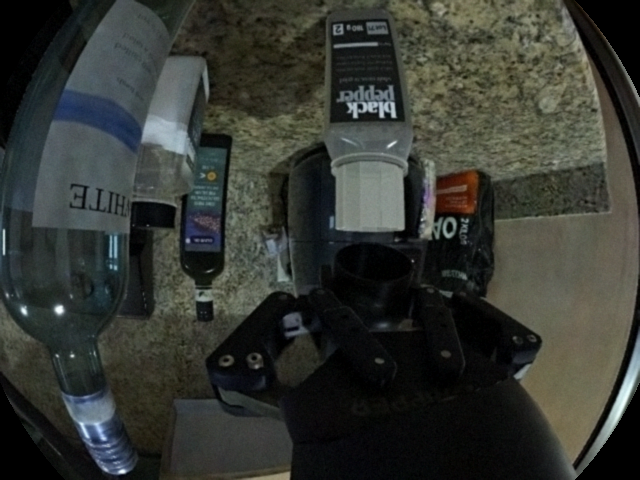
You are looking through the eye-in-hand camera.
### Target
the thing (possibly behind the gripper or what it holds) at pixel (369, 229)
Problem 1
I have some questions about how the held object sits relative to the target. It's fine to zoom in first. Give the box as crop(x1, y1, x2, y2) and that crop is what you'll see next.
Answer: crop(310, 210, 460, 360)
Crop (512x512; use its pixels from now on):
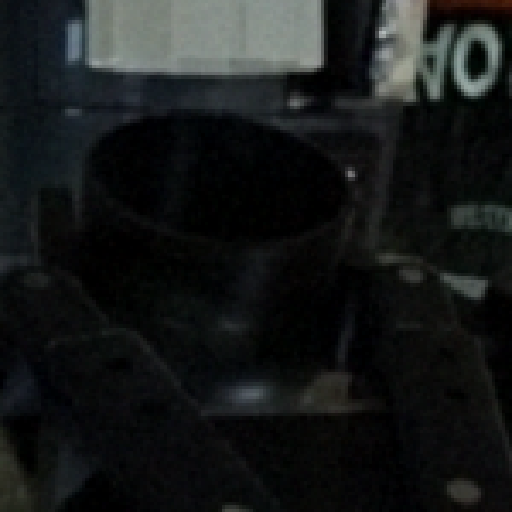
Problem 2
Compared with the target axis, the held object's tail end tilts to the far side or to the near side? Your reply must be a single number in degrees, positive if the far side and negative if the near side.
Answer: +25
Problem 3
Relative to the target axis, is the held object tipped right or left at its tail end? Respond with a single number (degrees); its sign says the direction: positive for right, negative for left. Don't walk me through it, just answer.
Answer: -6
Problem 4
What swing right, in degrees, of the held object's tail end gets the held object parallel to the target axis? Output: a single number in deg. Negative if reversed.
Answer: +6
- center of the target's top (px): (203,66)
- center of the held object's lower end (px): (221,168)
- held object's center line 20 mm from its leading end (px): (204,267)
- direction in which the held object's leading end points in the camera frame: [0.03, -0.91, -0.41]
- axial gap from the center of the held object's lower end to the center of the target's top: 0.0174 m
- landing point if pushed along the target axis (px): (222,63)
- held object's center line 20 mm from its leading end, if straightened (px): (217,288)
